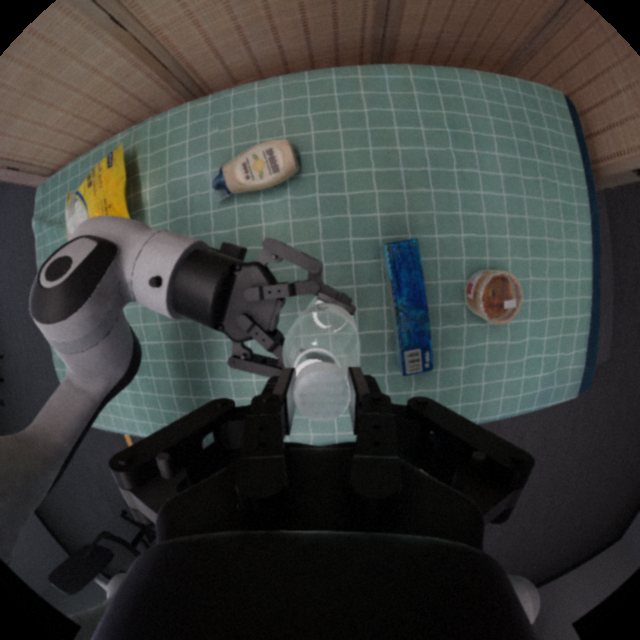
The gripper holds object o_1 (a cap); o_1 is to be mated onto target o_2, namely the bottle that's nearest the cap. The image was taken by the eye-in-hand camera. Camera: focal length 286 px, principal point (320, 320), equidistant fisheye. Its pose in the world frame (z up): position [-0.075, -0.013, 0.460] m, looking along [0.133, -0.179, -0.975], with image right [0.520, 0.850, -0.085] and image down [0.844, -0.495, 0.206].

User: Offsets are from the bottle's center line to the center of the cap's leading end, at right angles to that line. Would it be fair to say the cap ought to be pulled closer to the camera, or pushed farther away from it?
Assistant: pushed
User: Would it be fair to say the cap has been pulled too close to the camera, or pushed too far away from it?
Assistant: pulled
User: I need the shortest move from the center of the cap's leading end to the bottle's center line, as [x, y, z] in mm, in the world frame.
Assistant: [-2.3, -4.3, 0.0]
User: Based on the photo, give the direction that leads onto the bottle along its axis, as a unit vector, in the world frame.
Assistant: [0.00, 0.00, -1.00]
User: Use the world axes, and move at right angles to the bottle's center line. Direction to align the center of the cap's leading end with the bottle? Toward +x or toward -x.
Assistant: -x
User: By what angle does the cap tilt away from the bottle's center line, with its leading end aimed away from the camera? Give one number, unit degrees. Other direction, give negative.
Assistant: 1.8
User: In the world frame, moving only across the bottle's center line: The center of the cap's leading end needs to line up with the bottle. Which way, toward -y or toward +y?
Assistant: -y
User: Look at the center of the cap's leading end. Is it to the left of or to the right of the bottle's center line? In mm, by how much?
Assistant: right, 4.7 mm
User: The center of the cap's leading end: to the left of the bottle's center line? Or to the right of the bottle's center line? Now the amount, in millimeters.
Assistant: right, 4.7 mm
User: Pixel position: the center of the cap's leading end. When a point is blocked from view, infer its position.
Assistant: (321, 386)
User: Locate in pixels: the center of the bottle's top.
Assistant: (315, 379)
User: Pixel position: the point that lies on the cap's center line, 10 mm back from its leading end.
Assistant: (321, 394)
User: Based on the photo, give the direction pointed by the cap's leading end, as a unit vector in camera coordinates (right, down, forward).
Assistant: [0.00, -0.19, 0.98]
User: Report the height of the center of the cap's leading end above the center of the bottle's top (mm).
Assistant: 11.0 mm
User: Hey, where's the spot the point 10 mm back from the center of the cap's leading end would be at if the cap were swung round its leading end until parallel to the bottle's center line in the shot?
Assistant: (320, 394)
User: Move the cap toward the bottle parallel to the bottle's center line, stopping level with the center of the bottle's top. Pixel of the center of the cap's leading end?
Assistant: (323, 379)
